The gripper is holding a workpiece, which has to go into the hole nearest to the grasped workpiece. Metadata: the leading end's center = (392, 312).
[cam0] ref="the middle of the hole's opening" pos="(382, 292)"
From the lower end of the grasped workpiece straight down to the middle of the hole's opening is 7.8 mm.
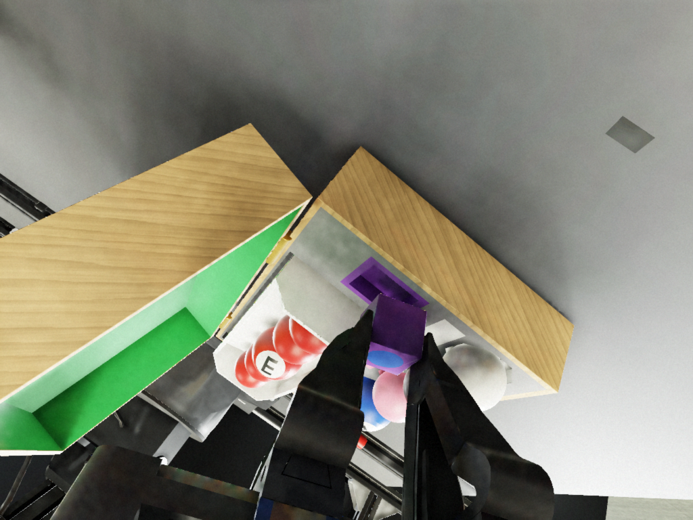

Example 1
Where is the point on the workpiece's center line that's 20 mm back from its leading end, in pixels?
(385, 354)
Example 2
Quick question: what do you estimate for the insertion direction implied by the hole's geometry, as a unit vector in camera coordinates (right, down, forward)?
[0.47, -0.69, 0.54]
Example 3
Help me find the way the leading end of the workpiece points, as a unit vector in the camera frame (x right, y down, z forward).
[0.21, -0.78, 0.59]
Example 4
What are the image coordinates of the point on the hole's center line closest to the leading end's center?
(374, 305)
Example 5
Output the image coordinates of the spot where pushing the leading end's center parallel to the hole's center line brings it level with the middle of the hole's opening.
(400, 299)
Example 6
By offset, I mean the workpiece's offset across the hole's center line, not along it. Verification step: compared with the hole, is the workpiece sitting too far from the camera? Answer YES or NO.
NO
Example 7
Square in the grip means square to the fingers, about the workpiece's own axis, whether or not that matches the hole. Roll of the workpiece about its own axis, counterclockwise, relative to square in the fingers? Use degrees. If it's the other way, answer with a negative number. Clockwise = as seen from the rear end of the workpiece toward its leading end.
-2.2
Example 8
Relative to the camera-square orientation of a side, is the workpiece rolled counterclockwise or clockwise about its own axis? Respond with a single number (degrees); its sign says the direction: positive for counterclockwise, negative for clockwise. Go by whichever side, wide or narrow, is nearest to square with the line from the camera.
-19.6
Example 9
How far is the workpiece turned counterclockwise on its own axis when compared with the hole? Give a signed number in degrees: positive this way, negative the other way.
9.1
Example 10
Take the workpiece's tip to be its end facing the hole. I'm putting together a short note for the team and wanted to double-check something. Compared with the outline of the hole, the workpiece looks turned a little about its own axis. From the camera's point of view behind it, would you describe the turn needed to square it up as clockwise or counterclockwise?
Clockwise
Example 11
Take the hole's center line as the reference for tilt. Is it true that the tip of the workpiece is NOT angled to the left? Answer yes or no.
no
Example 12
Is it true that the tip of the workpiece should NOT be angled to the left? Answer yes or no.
yes
